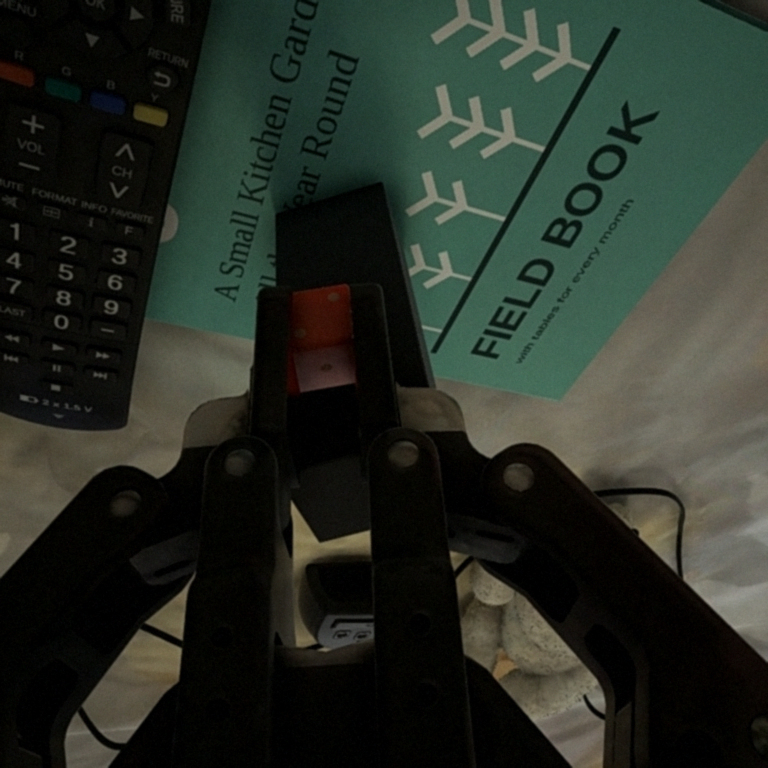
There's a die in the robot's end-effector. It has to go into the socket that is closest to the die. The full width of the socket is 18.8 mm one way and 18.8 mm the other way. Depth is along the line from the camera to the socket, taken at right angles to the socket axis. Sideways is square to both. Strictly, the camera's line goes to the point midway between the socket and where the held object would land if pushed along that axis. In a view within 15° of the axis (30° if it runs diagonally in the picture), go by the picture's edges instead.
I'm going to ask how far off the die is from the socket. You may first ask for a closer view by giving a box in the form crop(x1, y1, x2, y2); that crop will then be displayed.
crop(180, 220, 410, 450)
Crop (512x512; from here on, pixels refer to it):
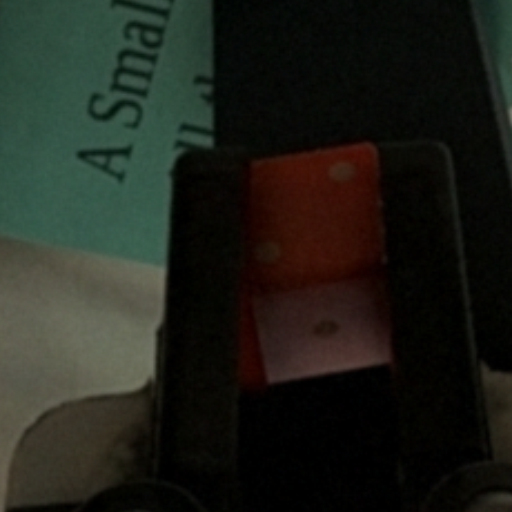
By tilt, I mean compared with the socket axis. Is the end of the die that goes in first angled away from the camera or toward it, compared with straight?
away
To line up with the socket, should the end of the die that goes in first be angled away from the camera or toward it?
toward
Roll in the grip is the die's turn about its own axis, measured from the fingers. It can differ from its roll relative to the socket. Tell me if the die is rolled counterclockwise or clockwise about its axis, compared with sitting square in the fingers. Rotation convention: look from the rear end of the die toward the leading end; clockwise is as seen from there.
Counterclockwise
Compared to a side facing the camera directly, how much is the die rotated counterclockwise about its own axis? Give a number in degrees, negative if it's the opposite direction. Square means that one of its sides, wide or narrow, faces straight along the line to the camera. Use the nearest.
3
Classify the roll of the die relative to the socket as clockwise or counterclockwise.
Counterclockwise
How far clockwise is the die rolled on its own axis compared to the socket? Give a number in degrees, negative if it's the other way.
-4
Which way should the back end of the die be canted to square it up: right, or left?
It should be canted left.
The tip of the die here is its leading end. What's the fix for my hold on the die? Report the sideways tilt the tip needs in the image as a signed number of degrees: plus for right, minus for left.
11°
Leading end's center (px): x=320, y=316
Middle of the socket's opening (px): x=354, y=382
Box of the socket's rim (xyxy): [269, 299, 448, 470]
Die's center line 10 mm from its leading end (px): x=311, y=253
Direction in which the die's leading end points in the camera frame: [0.01, 0.58, 0.81]
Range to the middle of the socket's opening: 16.3 cm
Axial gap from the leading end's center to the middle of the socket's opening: 10 mm
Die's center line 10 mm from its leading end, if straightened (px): x=286, y=246
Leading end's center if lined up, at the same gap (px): x=323, y=315
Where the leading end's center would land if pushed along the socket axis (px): x=351, y=382
